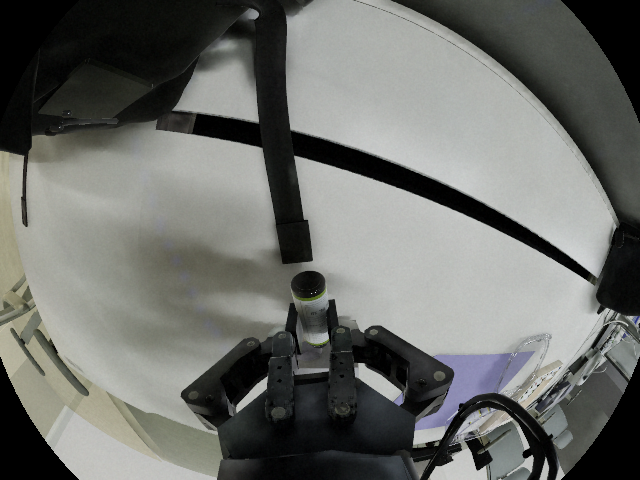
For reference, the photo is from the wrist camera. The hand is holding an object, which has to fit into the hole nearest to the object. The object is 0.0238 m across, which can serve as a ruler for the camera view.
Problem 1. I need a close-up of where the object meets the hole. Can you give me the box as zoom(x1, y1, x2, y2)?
zoom(220, 220, 390, 390)
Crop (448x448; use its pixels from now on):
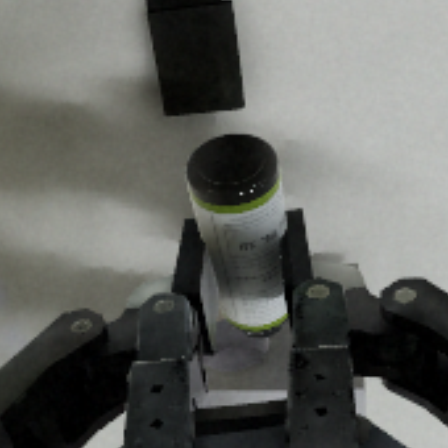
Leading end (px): (261, 318)
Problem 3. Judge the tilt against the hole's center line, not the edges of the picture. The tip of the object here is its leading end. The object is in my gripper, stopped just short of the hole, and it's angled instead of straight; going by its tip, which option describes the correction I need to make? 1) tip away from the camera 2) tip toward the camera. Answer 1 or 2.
2
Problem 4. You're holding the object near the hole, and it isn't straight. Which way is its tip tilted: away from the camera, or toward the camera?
away
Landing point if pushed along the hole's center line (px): (264, 337)
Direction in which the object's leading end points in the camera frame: [0.11, 0.85, 0.52]
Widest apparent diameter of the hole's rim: 74 px
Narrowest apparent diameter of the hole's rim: 53 px
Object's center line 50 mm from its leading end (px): (241, 215)
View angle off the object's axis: 35°
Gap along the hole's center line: 9.6 mm
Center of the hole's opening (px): (232, 343)
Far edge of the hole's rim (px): (228, 318)
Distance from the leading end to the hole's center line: 10.9 mm
